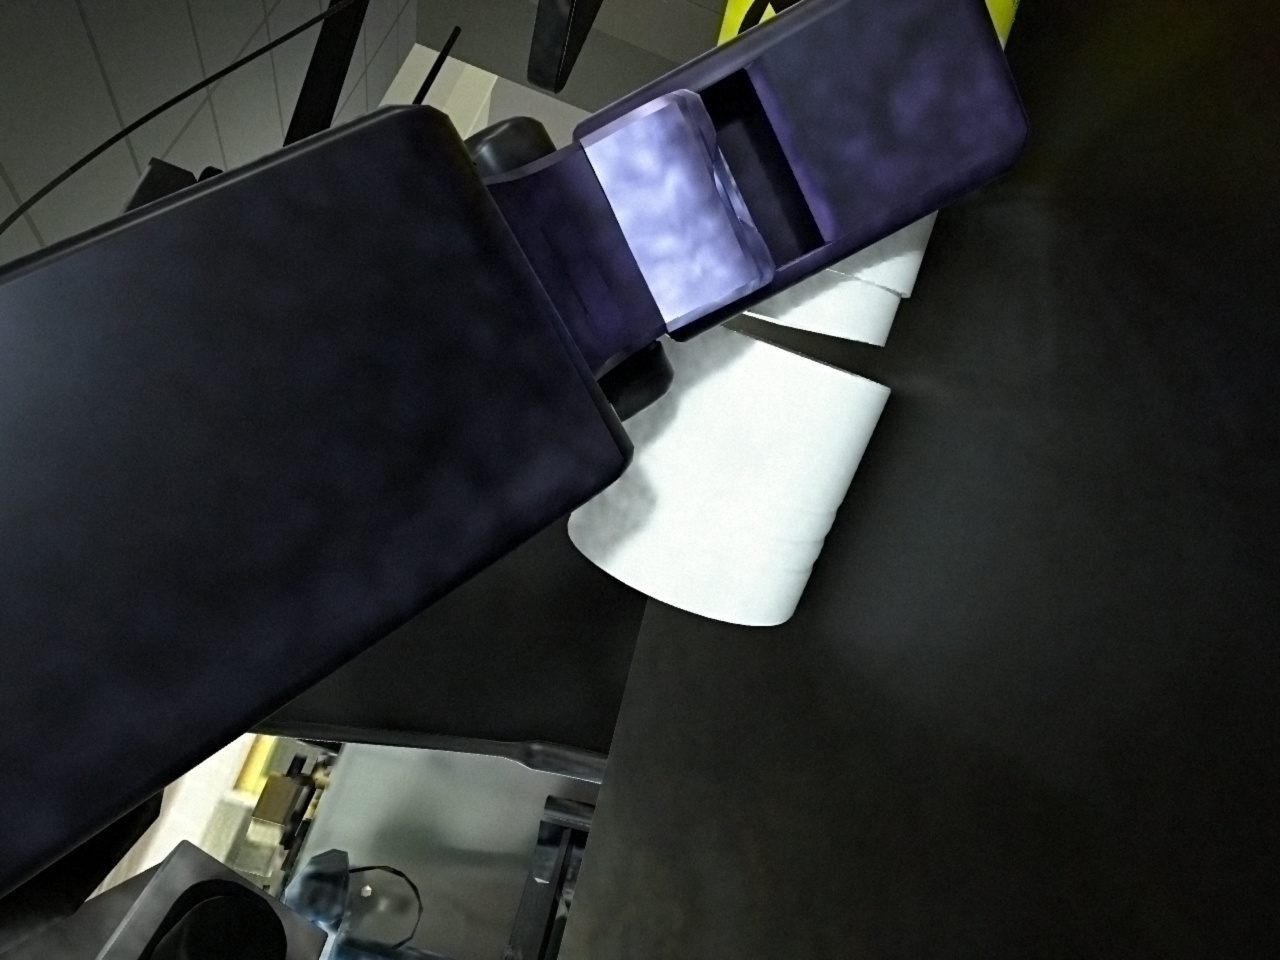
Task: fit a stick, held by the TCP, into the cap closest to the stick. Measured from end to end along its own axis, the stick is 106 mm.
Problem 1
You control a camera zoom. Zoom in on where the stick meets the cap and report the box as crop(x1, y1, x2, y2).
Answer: crop(600, 130, 980, 510)
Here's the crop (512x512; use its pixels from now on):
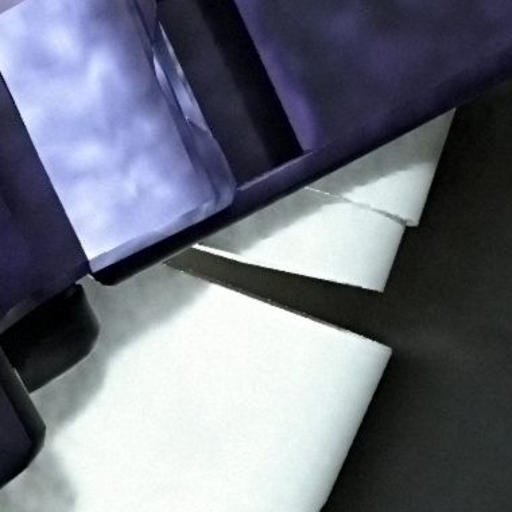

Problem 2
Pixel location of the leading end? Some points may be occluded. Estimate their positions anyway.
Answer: x=241, y=262

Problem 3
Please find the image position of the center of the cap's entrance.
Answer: x=227, y=286

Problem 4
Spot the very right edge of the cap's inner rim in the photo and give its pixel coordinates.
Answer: x=379, y=343

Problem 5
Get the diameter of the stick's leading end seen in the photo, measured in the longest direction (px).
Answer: 285 px

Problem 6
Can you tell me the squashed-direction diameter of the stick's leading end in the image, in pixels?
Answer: 4 px

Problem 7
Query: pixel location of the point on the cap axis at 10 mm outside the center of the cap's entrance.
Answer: x=271, y=175

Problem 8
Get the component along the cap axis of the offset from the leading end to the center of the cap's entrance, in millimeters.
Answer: 2 mm

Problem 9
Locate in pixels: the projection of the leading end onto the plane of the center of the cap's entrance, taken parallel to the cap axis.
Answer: x=231, y=287

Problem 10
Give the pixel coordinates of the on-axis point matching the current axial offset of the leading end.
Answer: x=237, y=260

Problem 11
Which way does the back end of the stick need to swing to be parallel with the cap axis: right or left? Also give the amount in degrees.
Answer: right, 6 deg

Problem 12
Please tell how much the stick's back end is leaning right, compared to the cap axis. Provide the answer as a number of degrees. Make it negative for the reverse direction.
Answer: -6
